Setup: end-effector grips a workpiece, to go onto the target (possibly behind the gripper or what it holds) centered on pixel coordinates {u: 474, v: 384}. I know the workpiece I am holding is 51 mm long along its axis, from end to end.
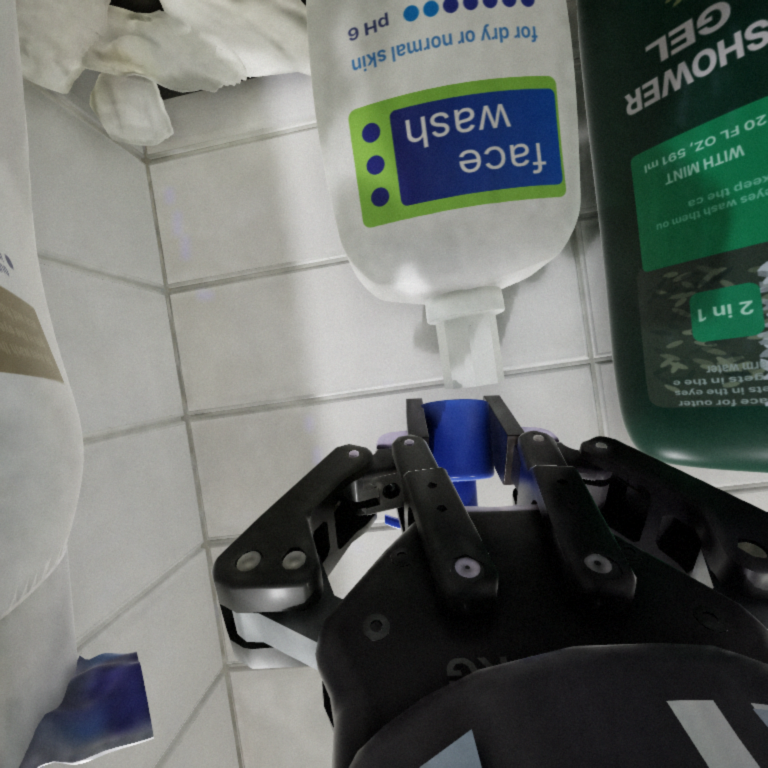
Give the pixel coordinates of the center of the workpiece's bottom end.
x=453, y=404
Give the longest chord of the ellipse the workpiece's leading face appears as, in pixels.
70
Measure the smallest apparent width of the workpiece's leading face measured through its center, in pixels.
10
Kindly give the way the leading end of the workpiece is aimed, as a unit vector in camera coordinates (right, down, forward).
[-0.03, -0.98, 0.21]
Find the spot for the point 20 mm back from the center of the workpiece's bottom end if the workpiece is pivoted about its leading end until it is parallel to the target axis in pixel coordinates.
x=459, y=450
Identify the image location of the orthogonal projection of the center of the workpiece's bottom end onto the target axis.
x=476, y=401
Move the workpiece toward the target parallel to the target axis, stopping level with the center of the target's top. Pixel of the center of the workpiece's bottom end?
x=450, y=388
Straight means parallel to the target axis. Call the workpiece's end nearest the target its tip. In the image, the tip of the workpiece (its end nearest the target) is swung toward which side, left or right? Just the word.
right
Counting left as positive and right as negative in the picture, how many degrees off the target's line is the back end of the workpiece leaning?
3°
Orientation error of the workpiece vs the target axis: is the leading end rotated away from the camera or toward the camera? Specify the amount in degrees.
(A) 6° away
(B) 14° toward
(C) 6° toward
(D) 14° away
D
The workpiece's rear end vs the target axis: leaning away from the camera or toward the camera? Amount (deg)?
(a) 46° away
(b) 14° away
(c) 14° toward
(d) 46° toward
c
